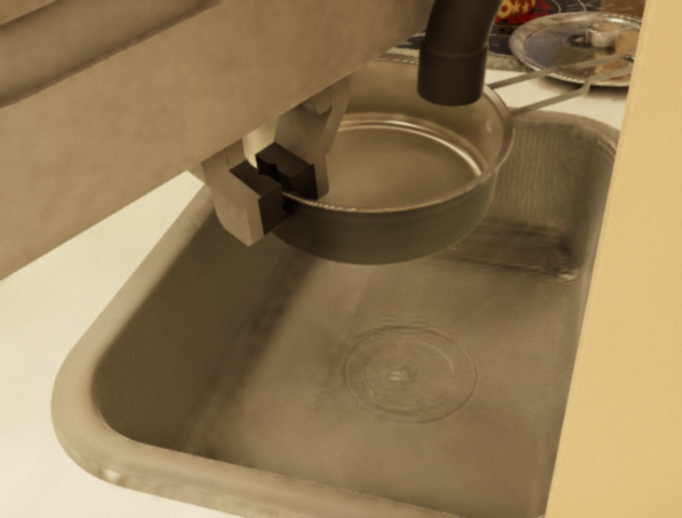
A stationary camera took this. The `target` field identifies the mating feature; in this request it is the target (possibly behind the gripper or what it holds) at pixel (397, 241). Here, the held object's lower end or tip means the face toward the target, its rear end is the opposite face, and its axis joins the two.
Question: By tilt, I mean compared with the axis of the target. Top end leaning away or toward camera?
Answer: toward
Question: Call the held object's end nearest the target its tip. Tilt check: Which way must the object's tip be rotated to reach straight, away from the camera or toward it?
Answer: The tip must be rotated 5° toward the camera.
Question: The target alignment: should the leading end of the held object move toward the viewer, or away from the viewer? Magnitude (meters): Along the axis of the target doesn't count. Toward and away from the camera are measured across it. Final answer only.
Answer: toward, 0.0029 m
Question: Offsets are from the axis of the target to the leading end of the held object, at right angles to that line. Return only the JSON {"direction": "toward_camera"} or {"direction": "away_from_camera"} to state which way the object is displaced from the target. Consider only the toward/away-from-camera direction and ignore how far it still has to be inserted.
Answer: {"direction": "away_from_camera"}
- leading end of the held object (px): (370, 189)
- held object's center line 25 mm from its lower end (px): (370, 131)
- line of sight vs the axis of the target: 54°
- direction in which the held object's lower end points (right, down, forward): [0.02, 0.73, 0.68]
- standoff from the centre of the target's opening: 0.0217 m
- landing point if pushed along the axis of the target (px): (371, 237)
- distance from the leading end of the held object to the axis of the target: 0.0101 m
